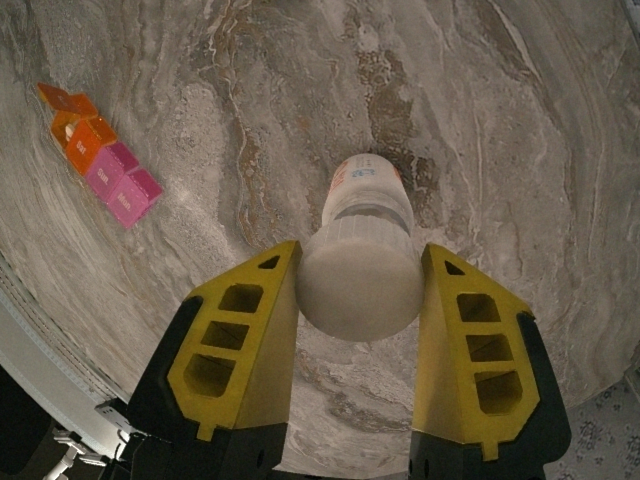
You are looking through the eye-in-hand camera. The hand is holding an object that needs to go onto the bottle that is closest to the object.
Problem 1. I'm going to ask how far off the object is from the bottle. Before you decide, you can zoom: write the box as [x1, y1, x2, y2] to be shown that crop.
[260, 150, 450, 340]
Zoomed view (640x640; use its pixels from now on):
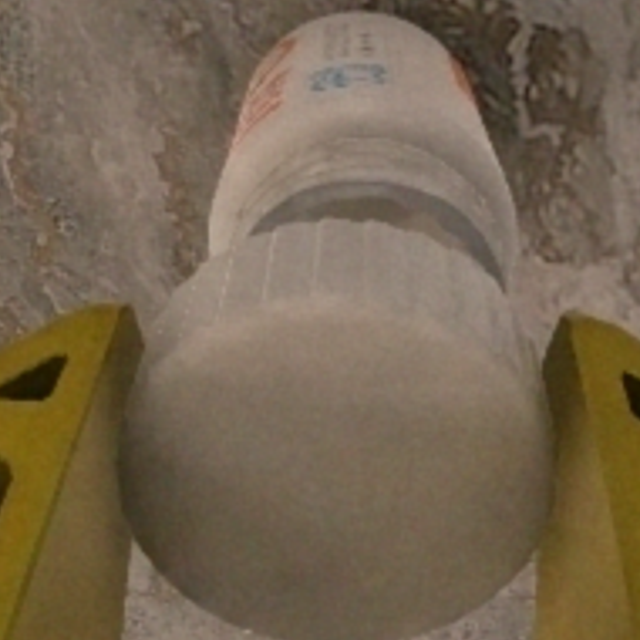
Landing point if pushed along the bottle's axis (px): [342, 300]
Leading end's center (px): [340, 405]
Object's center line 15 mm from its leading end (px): [335, 495]
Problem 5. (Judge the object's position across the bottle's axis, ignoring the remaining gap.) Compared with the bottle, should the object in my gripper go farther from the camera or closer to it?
It should go farther from the camera.
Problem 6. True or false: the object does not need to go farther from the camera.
False
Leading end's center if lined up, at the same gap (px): [366, 422]
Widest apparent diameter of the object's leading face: 401 px
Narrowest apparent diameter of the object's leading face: 338 px
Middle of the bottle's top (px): [365, 316]
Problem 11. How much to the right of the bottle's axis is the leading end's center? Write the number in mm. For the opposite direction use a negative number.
-2.8
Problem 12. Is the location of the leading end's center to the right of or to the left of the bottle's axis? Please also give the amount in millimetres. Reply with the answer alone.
Left, 2.8 mm
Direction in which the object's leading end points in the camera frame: [0.14, -0.46, 0.88]
